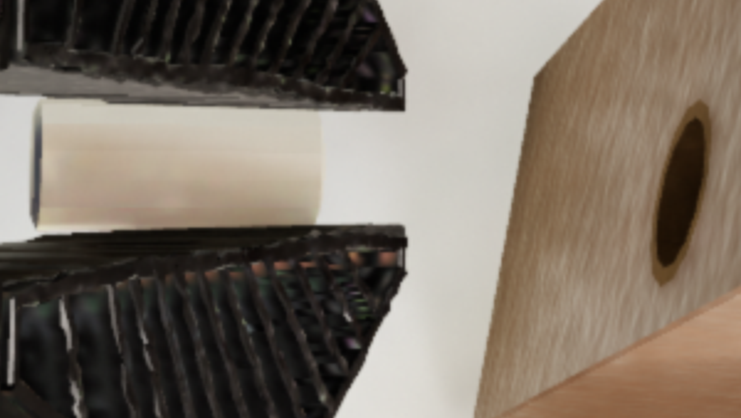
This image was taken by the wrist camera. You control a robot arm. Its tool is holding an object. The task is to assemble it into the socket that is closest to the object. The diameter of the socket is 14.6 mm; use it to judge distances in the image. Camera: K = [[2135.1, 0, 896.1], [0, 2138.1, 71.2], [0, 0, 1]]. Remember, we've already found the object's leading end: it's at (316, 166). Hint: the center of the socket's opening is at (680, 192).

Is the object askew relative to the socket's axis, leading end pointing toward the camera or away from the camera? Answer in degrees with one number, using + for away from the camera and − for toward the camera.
5
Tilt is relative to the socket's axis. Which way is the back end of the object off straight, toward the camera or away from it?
Toward the camera, by 5°.
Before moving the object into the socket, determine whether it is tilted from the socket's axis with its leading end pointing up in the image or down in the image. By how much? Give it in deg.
11° up
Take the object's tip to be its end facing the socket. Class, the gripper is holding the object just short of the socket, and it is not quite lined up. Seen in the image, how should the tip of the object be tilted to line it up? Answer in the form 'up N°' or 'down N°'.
down 11°
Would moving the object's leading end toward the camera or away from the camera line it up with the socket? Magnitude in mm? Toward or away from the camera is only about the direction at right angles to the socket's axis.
12 mm toward
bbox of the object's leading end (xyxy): [306, 104, 327, 229]
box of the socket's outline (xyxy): [656, 117, 705, 267]
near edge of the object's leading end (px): (327, 168)
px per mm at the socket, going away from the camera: 2.6
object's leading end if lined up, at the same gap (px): (339, 119)
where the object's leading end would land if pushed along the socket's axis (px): (641, 233)
